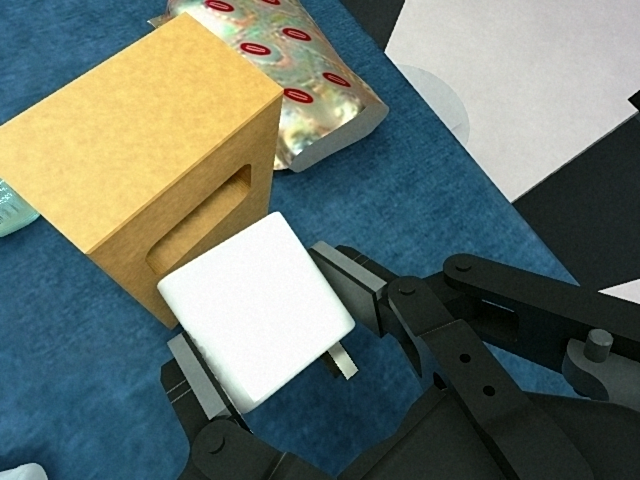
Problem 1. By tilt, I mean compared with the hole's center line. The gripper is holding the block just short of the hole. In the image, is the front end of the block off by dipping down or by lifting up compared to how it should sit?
up
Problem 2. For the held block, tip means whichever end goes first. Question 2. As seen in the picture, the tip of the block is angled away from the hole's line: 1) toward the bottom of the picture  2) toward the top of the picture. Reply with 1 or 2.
2
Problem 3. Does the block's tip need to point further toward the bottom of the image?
Yes
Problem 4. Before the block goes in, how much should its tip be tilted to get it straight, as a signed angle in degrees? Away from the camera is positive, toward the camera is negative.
+6.1°
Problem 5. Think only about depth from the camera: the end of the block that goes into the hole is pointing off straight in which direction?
Toward the camera
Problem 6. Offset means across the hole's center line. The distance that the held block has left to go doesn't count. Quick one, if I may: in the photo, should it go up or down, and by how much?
Up, 4.8 mm
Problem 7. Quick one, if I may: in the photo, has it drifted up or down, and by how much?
Down, 4.8 mm
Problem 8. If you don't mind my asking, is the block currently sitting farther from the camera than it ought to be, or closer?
farther
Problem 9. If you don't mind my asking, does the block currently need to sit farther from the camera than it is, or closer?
closer
